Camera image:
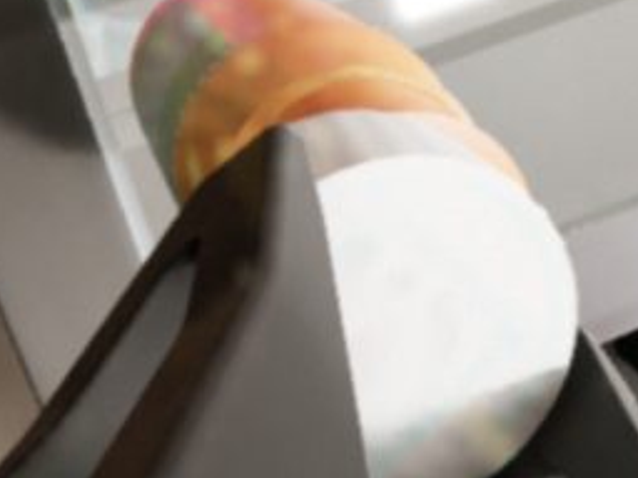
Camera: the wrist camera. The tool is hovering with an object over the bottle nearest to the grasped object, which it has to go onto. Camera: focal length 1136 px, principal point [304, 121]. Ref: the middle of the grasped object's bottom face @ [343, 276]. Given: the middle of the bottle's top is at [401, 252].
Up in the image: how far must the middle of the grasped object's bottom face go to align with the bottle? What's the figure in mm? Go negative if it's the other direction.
-3.2
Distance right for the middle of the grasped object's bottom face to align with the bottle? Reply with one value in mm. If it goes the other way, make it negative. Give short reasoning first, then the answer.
Leading end at [343, 276], bottle at [401, 252]
Gap along the axis ≈ 13.4 mm
Pushed straight on, it lands at [314, 237]
Its miss has a component of 87.9 px left
Scale that way ≈ 7.29 px/mm
Offset = 87.9 / 7.29 = 12.1 mm
Answer: 12.1
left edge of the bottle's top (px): [258, 266]
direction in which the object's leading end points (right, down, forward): [-0.26, -0.25, 0.93]
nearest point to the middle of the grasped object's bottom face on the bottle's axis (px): [437, 290]
